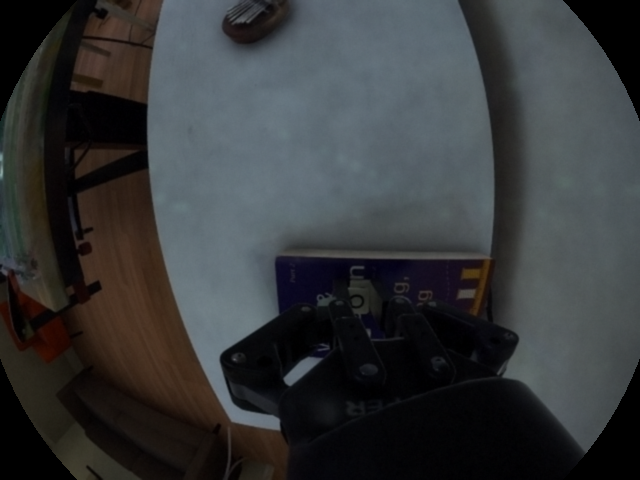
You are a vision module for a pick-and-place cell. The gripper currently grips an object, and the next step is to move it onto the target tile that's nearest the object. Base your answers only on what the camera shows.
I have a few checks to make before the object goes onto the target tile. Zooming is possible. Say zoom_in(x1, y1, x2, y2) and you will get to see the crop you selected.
zoom_in(300, 240, 400, 340)
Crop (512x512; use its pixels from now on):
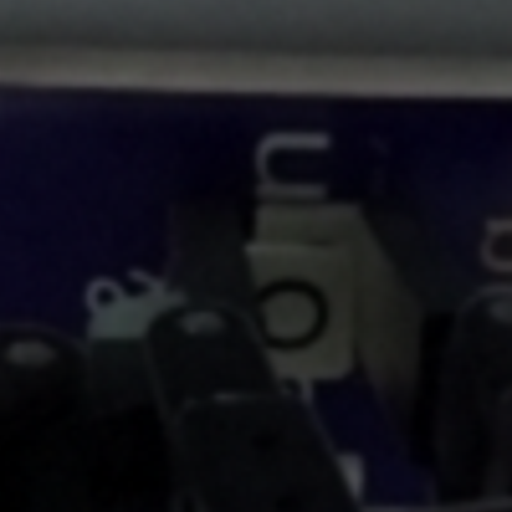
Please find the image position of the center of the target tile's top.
(318, 271)
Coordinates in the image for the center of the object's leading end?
(284, 308)
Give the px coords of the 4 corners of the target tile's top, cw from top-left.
(257, 212), (386, 215), (375, 327), (251, 325)
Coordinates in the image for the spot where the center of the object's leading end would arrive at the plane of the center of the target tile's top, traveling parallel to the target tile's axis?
(282, 279)
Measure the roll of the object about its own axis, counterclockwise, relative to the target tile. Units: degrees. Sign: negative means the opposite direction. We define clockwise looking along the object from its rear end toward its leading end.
0
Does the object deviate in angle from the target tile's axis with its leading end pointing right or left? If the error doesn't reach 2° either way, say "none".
Left
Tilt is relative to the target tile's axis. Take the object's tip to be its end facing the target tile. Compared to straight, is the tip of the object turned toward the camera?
No
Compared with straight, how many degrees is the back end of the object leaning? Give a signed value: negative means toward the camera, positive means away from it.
-16°
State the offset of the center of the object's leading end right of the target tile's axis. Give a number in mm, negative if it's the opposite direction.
-5.6
